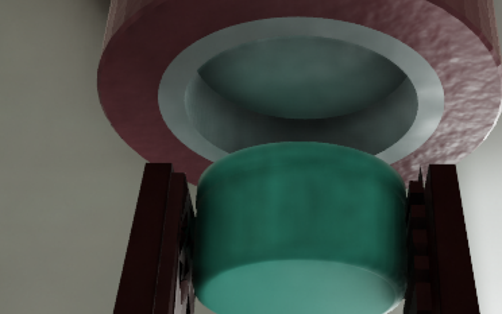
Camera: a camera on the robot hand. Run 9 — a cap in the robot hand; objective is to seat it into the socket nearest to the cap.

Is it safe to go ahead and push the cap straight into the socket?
No. Tilt the cap's rear end 2 deg nearer to the camera, pivoting on its leading end. Shift the cap 11.1 mm nearer to the camera. Then slide it straight in.
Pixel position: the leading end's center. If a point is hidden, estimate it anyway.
(301, 194)
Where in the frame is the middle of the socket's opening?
(301, 109)
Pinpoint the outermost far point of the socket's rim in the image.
(300, 168)
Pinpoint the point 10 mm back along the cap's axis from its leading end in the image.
(300, 252)
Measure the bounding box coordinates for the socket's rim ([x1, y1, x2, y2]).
[184, 35, 417, 168]
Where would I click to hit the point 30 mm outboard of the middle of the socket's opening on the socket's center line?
(297, 291)
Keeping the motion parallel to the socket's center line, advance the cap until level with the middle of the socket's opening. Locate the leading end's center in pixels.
(302, 147)
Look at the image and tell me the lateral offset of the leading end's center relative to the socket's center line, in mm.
11.1
